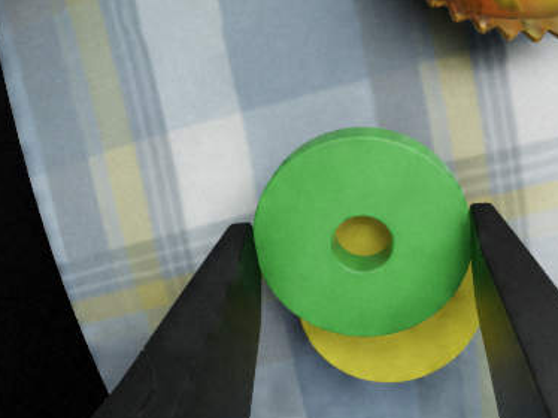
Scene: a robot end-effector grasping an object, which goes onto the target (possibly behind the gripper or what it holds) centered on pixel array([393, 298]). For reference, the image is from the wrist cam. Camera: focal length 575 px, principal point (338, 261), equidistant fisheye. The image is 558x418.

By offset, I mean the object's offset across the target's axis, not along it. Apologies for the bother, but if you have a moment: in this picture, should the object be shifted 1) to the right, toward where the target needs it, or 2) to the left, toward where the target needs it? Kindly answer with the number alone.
1
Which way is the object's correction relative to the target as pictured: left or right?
Right
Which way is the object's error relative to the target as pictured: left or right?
Left
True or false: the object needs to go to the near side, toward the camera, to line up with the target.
False
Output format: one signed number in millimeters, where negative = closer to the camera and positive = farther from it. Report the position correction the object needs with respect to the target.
18.7
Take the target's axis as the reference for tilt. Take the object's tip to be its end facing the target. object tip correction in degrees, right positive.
-8
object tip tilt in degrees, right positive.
8
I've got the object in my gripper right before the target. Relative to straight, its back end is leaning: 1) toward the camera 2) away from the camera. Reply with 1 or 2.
2
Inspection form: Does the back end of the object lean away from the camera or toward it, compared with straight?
The back end leans 7° away from the camera.
